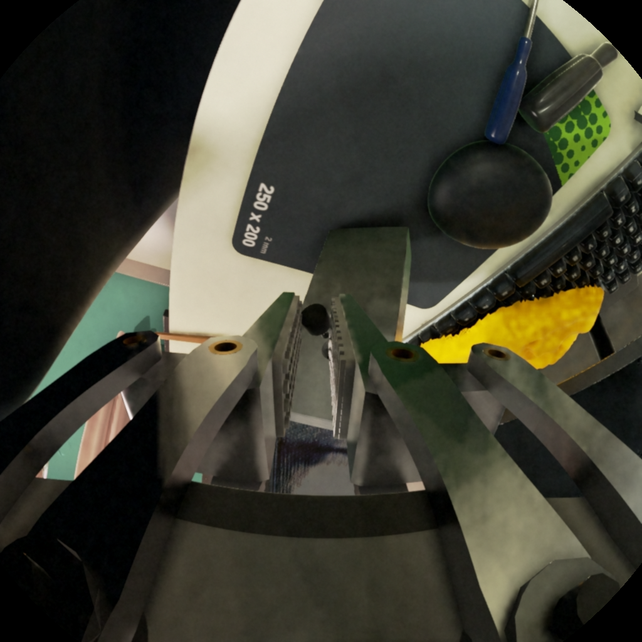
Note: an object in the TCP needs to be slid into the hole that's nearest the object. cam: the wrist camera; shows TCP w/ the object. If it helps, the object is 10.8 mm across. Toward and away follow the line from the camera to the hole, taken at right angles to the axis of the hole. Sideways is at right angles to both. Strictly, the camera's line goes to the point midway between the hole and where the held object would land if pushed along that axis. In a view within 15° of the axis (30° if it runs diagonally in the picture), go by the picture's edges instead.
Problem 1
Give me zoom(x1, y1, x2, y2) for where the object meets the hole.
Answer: zoom(290, 310, 390, 410)
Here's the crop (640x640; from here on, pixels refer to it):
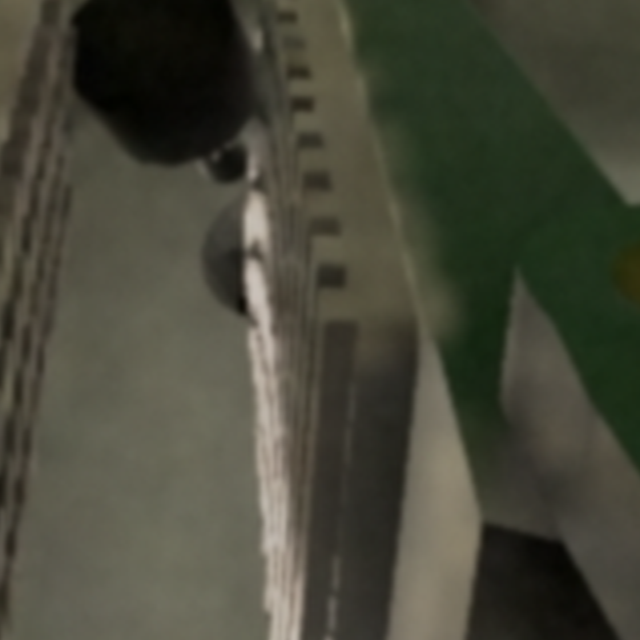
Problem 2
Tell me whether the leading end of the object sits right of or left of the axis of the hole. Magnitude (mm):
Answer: 0.2 mm right
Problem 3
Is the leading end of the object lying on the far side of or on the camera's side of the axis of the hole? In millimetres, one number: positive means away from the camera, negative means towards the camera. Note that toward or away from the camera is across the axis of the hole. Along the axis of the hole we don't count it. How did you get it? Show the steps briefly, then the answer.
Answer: Leading end at (229, 165), hole at (275, 249)
Gap along the axis ≈ 19.8 mm
Pushed straight in, it lands at (305, 294)
Its miss has a component of 54.7 px towards the camera
Scale that way ≈ 11.33 px/mm
Offset = 54.7 / 11.33 = 4.8 mm
So: -4.8
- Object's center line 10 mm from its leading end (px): (178, 85)
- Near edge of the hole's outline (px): (310, 307)
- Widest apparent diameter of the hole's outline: 155 px
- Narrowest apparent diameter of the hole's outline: 130 px
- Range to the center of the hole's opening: 13.6 cm
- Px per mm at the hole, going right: 13.1
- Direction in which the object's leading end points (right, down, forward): [0.32, 0.54, 0.78]
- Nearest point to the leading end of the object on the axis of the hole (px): (195, 117)
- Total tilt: 1 deg
